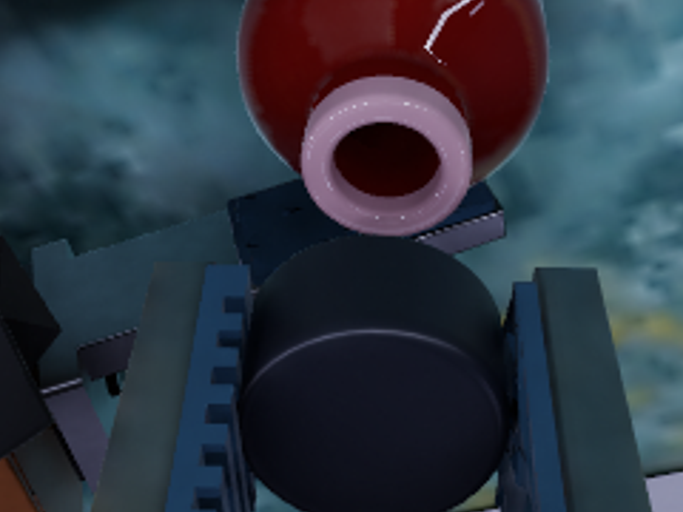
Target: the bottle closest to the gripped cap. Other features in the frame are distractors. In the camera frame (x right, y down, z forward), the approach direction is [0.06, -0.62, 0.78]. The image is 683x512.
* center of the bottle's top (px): [384, 173]
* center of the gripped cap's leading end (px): [374, 339]
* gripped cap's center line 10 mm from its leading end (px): [372, 407]
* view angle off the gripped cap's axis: 39 deg
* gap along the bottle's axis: 32.7 mm
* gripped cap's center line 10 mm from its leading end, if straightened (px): [369, 415]
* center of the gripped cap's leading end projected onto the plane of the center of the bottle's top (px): [385, 153]

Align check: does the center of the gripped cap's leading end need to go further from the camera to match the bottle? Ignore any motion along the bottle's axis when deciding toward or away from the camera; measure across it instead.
yes

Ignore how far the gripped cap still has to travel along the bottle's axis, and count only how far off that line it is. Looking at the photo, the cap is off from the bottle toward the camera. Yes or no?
Yes

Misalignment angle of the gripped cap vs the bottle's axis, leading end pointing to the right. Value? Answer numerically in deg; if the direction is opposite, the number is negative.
-1

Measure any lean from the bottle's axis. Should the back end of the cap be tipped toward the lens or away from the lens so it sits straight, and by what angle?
Away from the lens, 6°

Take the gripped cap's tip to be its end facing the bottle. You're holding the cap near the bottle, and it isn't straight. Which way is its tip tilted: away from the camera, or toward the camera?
away
